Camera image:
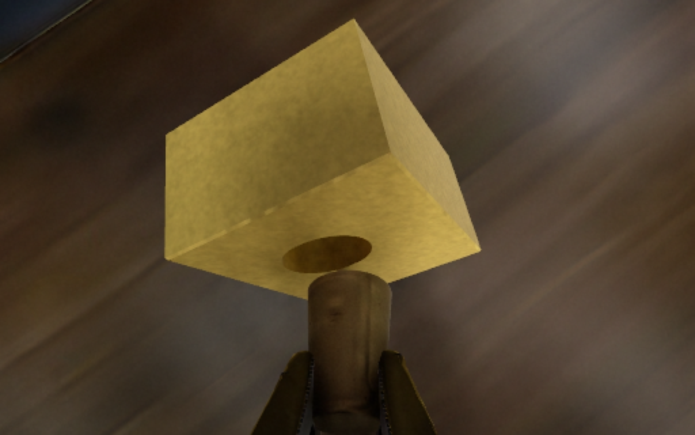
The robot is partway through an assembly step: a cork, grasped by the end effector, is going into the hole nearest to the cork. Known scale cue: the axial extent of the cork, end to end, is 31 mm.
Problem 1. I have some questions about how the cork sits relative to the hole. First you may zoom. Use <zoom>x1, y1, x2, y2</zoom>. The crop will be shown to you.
<zoom>180, 155, 460, 435</zoom>
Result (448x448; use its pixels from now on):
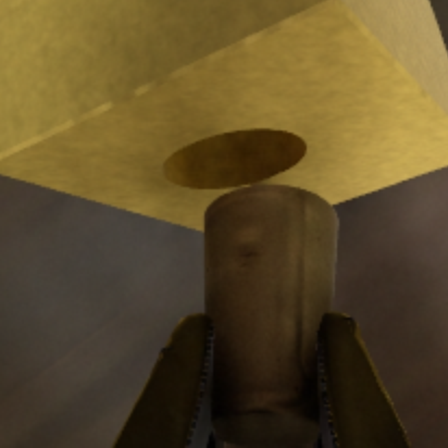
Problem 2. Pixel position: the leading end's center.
x=271, y=221
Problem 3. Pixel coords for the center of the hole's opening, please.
x=235, y=161
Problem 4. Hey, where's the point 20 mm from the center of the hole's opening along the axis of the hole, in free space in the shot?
x=256, y=284
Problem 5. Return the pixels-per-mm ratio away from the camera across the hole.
2.3
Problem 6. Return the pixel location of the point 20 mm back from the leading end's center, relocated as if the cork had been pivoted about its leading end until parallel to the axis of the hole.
x=296, y=354
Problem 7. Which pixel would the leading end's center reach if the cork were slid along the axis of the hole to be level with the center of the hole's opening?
x=259, y=157
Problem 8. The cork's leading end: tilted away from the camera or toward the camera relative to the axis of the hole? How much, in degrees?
15 deg away
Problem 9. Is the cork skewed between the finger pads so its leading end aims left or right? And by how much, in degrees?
1 deg right
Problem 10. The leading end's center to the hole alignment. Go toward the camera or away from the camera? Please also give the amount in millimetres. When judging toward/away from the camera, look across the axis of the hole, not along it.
0 mm
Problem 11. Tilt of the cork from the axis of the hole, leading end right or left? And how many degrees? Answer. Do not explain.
11 deg right
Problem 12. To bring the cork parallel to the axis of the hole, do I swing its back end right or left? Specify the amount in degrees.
11 deg right
